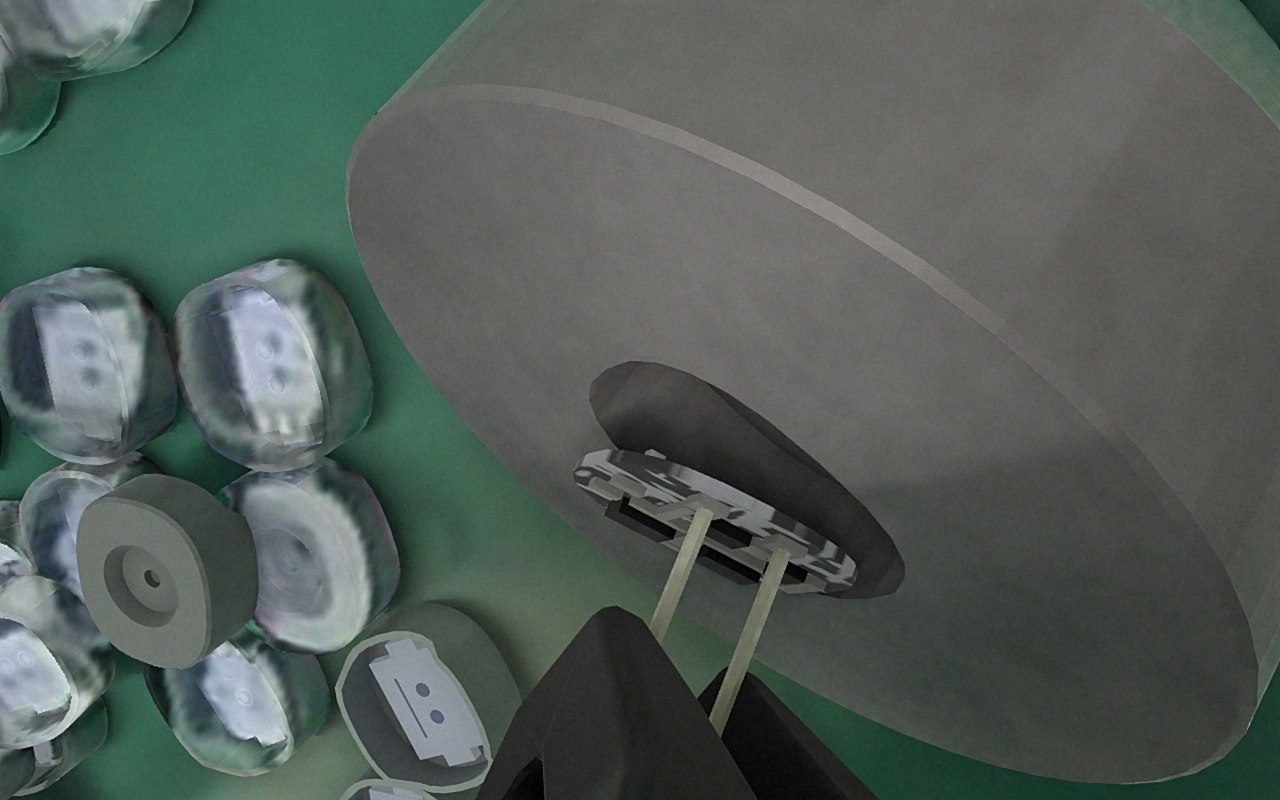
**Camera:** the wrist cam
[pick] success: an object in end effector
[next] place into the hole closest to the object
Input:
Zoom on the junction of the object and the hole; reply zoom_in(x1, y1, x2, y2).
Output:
zoom_in(430, 130, 1050, 750)
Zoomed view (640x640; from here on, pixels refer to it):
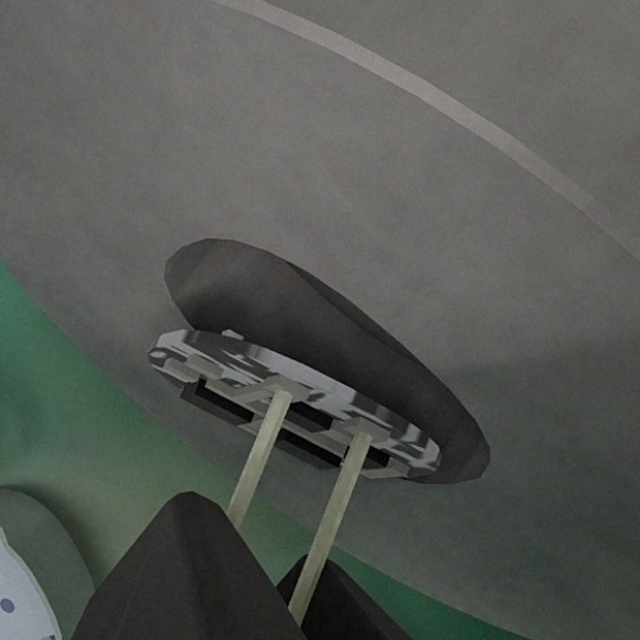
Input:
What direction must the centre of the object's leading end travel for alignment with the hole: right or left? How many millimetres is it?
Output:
Right, 0.5 mm
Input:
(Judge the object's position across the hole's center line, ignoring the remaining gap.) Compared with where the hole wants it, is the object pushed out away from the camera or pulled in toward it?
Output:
Pushed out
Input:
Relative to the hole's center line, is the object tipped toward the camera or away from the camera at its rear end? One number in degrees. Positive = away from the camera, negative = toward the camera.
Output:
5
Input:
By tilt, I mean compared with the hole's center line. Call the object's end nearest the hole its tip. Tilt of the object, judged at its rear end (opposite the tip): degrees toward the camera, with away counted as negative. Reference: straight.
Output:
-5°
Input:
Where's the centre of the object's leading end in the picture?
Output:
(299, 387)
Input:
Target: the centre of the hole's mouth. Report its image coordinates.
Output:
(320, 368)
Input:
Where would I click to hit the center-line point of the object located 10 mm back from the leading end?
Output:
(256, 495)
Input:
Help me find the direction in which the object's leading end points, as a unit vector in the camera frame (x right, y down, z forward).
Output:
[0.38, -0.87, 0.31]
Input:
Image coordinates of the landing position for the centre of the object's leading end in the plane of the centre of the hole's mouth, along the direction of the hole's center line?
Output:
(311, 371)
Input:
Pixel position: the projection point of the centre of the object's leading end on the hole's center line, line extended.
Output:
(308, 384)
